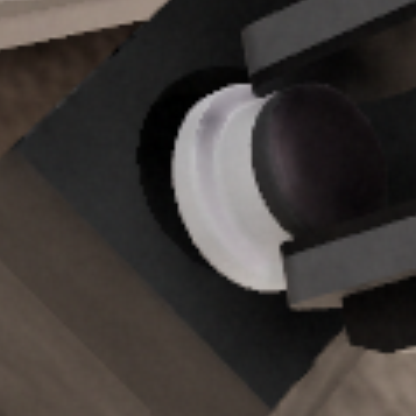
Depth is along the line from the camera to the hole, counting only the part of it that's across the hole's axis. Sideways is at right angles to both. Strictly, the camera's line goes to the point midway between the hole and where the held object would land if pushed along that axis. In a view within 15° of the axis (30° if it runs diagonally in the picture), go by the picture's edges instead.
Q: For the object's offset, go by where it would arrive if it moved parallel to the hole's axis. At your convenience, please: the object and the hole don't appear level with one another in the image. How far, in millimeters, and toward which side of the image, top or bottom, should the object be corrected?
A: Toward the top, 2.1 mm
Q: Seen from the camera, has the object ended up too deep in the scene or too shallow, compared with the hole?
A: Too shallow
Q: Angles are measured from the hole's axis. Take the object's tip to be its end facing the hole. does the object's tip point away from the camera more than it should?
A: no
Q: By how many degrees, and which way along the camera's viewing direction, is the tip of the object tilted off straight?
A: 12° toward the camera
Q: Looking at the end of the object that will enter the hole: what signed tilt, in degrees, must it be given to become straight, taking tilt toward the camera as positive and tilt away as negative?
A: -12°
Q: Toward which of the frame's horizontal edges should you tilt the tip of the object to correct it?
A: Toward the bottom edge
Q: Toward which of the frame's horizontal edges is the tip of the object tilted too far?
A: Toward the top edge
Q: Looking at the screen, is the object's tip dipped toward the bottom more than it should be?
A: No
